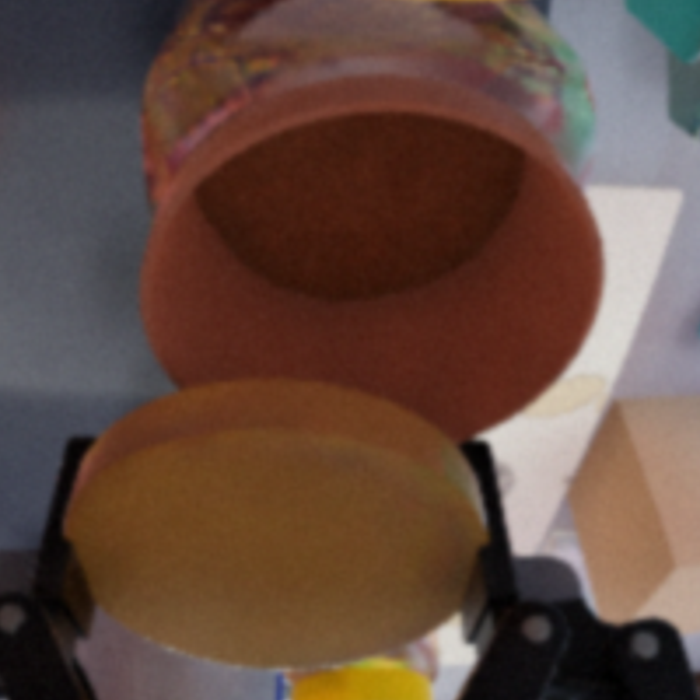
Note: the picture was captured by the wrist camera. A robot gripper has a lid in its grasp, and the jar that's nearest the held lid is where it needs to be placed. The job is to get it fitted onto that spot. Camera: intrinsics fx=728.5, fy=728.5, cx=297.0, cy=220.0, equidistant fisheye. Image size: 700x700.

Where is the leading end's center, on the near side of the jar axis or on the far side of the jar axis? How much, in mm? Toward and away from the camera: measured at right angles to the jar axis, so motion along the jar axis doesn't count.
far side, 47.4 mm
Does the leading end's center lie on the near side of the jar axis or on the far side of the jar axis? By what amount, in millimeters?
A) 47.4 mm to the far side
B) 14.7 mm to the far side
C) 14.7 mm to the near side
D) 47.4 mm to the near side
A
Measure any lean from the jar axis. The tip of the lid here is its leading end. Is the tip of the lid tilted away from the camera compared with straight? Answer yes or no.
yes
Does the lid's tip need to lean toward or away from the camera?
It needs to lean toward the camera.
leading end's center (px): (276, 531)
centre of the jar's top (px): (376, 318)
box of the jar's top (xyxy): [139, 99, 605, 461]
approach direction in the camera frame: [0.01, -0.56, 0.83]
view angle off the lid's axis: 52°
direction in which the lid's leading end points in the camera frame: [0.01, -0.47, 0.88]
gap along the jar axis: 9.2 mm
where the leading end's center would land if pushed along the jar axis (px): (278, 493)
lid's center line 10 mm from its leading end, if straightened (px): (275, 575)
